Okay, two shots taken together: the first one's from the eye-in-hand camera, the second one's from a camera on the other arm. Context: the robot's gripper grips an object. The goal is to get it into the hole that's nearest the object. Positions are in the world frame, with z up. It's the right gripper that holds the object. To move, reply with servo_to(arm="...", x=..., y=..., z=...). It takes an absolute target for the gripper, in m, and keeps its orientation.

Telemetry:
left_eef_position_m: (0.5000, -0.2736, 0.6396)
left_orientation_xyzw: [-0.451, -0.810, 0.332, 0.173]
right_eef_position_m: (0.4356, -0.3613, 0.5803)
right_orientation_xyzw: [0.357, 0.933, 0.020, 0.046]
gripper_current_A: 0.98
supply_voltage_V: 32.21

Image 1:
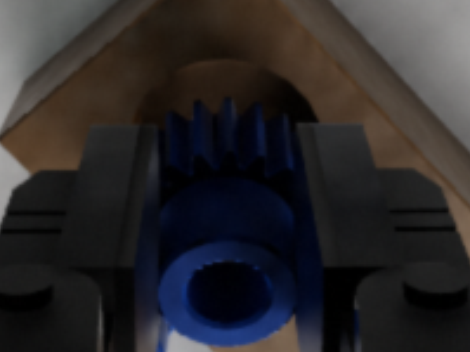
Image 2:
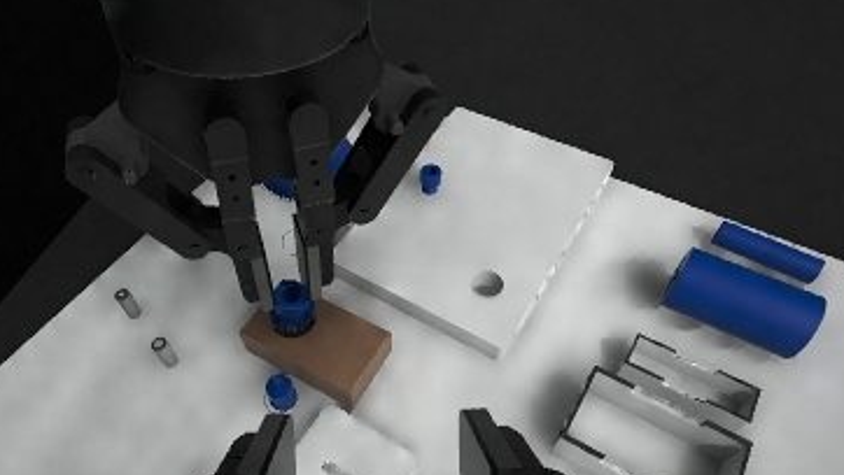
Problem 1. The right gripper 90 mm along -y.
servo_to(arm="right", x=0.4356, y=-0.4513, z=0.5803)
